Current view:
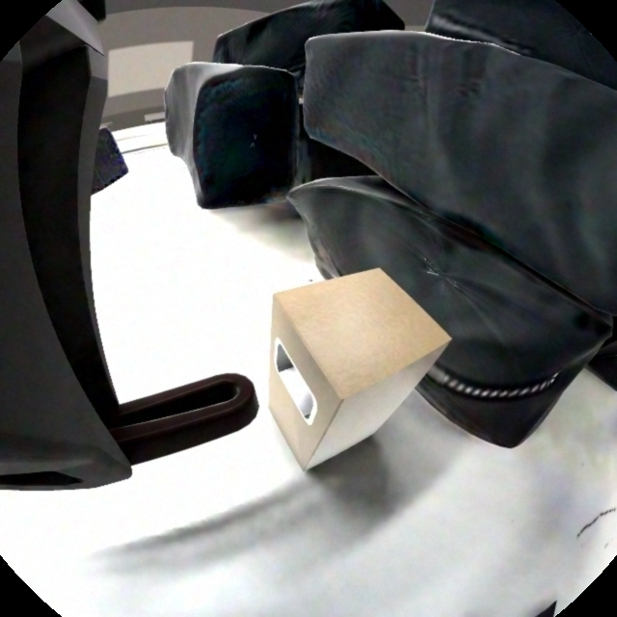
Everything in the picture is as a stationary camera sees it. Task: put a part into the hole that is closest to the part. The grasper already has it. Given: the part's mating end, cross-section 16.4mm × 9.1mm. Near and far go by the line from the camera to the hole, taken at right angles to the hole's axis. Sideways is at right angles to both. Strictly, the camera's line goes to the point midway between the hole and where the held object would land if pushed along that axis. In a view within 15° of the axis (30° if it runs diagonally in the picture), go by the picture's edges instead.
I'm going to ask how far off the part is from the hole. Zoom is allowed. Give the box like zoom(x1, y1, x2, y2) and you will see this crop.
zoom(0, 190, 340, 530)
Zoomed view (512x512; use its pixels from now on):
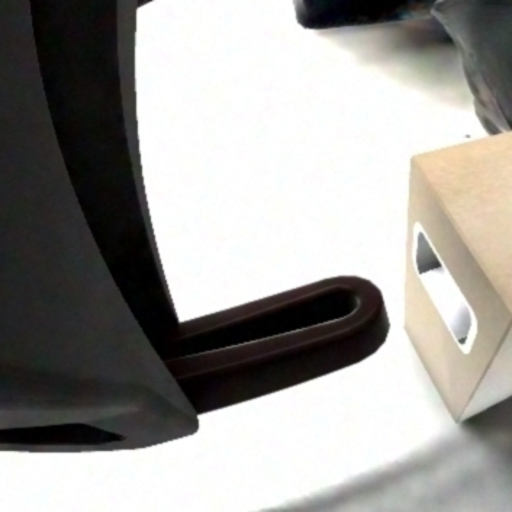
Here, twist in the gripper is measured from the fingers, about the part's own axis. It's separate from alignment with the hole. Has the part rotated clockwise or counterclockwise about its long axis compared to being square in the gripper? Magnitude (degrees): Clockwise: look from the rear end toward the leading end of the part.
24 degrees counterclockwise
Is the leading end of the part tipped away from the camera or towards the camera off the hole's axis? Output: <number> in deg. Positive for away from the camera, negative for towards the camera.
-1
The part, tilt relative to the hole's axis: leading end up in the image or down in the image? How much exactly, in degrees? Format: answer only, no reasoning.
1 degree up
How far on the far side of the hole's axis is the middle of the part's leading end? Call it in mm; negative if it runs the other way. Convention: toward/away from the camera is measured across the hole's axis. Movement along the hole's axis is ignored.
-6
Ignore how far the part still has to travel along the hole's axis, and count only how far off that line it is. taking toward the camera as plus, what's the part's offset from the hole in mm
+6 mm
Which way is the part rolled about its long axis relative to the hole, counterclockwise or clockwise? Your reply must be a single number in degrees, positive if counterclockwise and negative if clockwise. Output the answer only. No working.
23
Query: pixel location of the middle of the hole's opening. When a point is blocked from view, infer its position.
(440, 289)
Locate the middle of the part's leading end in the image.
(384, 302)
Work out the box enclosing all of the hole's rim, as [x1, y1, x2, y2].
[415, 225, 473, 349]
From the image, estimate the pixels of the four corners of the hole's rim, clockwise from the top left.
(418, 225), (473, 317), (462, 349), (415, 266)
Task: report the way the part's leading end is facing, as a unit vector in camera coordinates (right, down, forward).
[0.87, -0.27, 0.42]
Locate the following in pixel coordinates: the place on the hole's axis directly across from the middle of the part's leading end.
(382, 310)
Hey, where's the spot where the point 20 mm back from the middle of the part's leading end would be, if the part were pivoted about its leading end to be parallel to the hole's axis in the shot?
(276, 339)
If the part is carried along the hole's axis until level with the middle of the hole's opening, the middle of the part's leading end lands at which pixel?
(447, 279)
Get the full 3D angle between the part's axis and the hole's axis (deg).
1
